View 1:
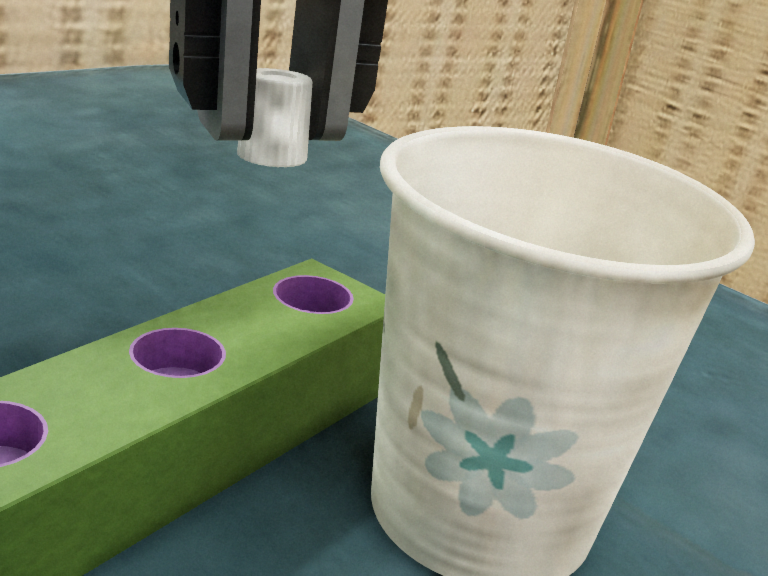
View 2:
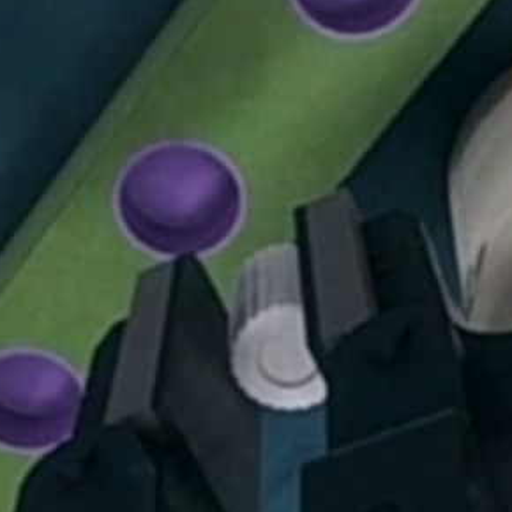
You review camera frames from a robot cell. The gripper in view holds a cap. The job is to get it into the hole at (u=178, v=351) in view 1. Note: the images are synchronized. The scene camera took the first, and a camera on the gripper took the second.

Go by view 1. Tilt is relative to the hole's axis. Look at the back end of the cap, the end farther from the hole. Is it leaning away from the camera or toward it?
Away
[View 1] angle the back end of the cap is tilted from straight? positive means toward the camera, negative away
-4°
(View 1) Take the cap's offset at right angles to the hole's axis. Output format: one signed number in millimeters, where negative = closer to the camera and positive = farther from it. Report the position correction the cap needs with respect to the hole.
-6
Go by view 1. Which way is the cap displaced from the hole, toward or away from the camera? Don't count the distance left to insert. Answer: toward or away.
away
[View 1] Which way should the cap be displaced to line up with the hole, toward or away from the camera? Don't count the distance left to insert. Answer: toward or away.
toward
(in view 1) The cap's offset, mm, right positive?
17 mm
